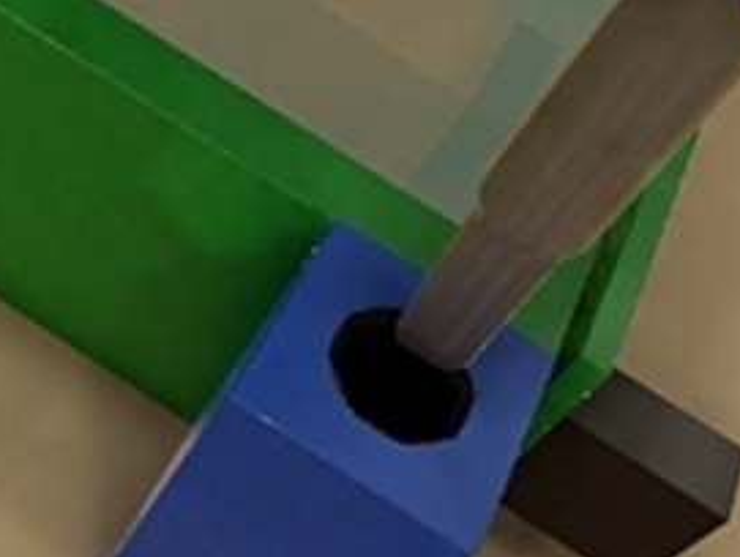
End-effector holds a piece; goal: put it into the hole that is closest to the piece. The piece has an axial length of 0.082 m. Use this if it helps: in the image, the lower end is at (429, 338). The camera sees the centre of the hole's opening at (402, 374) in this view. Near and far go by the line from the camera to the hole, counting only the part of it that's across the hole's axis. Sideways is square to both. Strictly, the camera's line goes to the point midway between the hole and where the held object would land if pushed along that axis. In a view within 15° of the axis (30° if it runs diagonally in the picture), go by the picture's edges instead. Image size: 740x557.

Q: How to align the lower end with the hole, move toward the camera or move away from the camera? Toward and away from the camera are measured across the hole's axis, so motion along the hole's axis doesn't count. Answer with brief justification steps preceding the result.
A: Lower end at (429, 338), hole at (402, 374)
Gap along the axis ≈ 1.8 mm
Pushed straight in, it lands at (421, 347)
Its miss has a component of 32.7 px away from the camera
Scale that way ≈ 7.37 px/mm
Offset = 32.7 / 7.37 = 4.4 mm
Answer: toward
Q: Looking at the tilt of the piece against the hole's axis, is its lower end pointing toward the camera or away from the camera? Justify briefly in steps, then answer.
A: If it were straight, the piece would be seen about 42° from end-on
It's seen about 45° from end-on
Its upper end leans 45 - 42 = 3° away from the camera, so its lower end points toward the camera
Answer: toward
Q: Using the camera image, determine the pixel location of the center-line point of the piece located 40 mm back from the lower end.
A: (649, 70)
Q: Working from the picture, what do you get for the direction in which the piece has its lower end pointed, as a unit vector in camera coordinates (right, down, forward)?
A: [-0.31, 0.61, 0.73]
